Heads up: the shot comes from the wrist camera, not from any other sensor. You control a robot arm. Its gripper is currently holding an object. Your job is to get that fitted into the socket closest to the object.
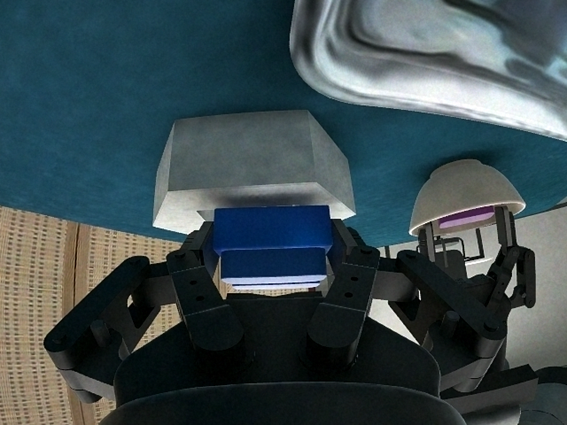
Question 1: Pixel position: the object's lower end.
[272, 224]

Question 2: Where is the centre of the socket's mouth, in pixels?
[251, 221]

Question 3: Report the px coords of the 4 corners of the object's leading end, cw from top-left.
[214, 207], [329, 203], [315, 237], [232, 239]

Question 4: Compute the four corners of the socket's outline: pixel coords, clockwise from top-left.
[195, 210], [299, 204], [294, 229], [217, 233]

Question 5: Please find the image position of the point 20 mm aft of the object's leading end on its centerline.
[273, 256]

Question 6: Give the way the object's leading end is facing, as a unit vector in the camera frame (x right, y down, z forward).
[-0.04, -0.93, 0.36]

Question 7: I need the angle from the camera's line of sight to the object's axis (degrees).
71

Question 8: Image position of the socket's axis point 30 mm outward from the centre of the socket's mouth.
[253, 263]

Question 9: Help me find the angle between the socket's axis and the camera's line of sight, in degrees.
75

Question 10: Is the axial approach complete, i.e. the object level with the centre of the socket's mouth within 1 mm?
no

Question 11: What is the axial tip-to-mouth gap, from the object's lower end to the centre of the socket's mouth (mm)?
9.4

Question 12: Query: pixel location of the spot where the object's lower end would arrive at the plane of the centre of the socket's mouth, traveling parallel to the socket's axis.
[272, 210]

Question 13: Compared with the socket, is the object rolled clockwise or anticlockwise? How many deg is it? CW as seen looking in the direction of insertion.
0°

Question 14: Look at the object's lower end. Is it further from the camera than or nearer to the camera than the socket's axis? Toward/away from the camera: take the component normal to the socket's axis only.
nearer

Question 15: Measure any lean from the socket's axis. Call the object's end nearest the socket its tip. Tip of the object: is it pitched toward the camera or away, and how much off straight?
Away, 5°

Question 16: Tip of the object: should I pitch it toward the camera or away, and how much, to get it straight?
Toward, 5°
